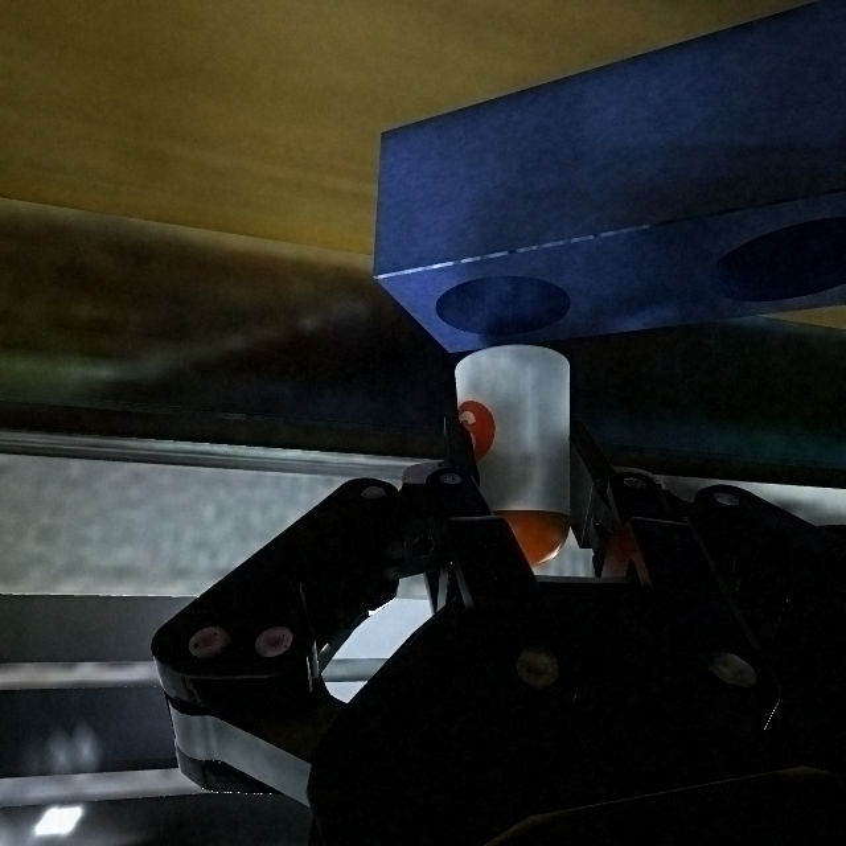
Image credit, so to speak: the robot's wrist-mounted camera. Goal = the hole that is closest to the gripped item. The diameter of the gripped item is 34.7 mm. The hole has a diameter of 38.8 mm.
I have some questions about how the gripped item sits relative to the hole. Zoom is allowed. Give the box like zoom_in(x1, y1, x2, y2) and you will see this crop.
zoom_in(370, 200, 720, 550)
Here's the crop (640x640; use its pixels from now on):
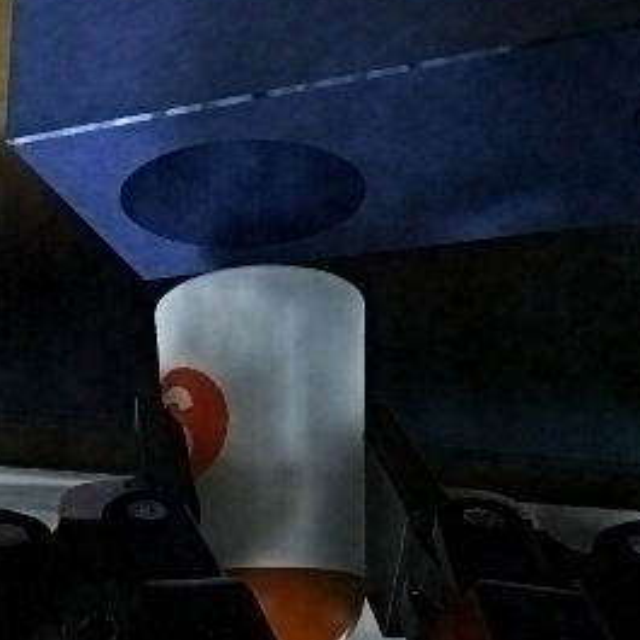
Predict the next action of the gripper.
Tilt the gripped item's tail end 4° further from the camera, pivoting on its leading end. Move the gripped item 2.7 mm to the left and 13.3 mm nearer to the camera. Then slide it straight in.
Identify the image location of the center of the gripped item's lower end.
(258, 308)
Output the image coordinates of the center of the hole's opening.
(240, 199)
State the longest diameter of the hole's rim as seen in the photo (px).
246 px
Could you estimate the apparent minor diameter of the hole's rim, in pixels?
108 px
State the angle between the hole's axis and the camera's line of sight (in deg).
64°
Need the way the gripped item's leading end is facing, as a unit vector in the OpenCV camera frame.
[0.02, -0.95, 0.31]
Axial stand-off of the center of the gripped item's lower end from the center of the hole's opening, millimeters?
13.7 mm
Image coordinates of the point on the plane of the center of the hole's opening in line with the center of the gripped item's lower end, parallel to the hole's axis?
(257, 233)
